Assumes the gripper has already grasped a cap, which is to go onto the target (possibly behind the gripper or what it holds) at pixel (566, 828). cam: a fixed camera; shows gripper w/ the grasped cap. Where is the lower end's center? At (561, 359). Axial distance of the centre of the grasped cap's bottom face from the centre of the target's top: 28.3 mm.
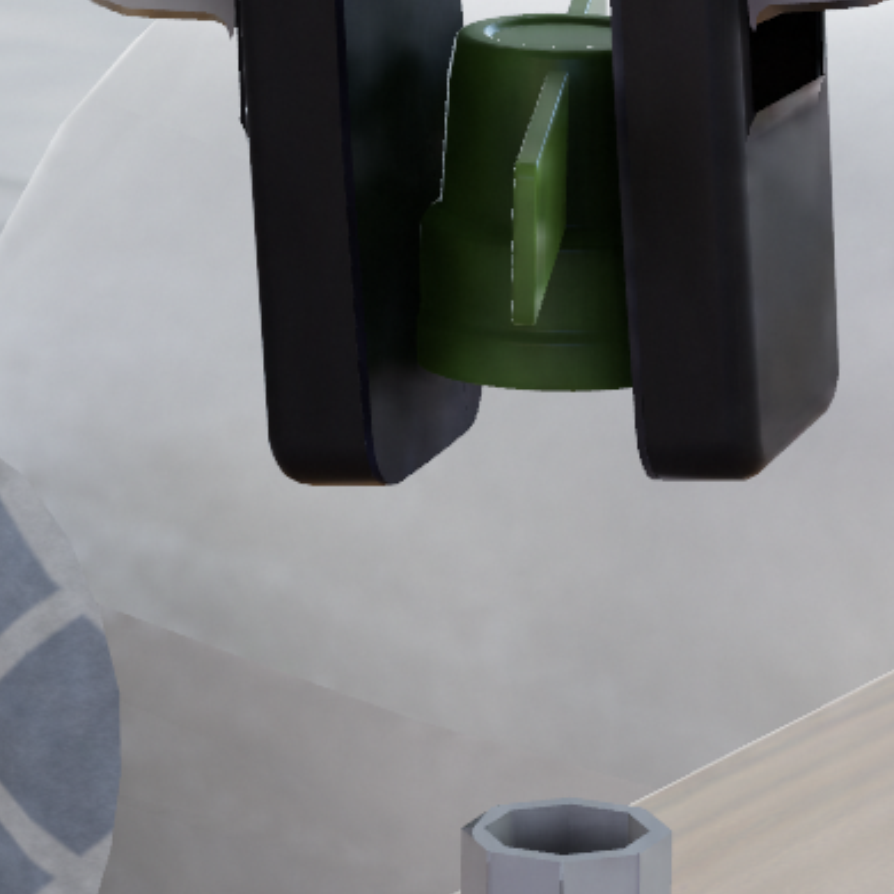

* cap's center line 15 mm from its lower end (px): (565, 113)
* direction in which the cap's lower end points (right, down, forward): [-0.05, 0.97, 0.24]
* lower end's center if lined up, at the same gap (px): (572, 371)
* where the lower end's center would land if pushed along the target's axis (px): (555, 813)
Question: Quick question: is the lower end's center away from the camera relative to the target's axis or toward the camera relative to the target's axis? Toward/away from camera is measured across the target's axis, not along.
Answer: away
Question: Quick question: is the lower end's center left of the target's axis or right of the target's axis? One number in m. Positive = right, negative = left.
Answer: -0.0007
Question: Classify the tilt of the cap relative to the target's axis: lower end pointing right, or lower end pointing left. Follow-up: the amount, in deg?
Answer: 0°
